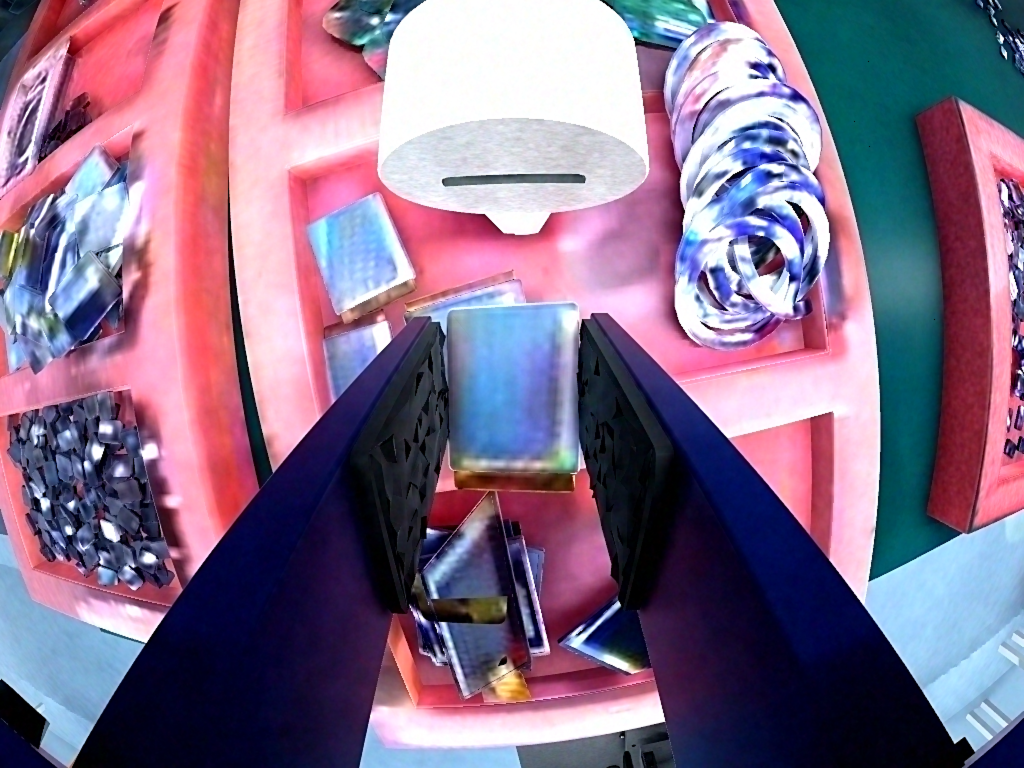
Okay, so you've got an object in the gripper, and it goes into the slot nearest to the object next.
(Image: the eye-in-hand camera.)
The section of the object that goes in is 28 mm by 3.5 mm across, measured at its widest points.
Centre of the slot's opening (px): [513, 179]
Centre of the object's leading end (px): [513, 301]
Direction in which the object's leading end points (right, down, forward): [-0.01, -1.00, -0.09]

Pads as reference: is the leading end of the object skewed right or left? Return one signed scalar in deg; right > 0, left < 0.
0

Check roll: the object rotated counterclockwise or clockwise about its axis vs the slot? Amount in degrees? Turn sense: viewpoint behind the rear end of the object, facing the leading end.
1° clockwise

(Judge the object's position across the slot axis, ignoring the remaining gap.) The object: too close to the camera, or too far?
Too far

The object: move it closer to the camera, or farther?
Closer
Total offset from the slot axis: 3.0 mm
